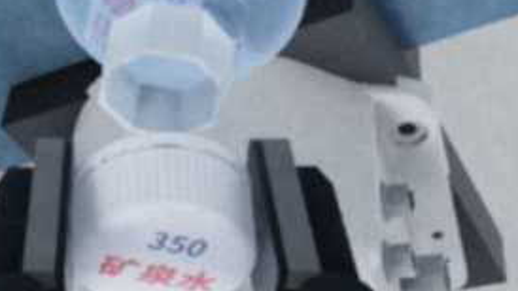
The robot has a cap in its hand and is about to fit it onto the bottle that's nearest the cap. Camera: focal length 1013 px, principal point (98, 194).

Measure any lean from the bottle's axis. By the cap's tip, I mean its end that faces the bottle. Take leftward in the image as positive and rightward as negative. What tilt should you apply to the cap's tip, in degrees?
-7.9°
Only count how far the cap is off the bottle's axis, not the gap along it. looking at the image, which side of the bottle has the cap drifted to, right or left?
right
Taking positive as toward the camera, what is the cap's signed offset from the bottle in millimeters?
+2 mm
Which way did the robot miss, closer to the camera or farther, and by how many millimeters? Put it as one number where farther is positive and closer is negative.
-2 mm
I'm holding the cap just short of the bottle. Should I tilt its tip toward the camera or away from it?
Toward the camera.
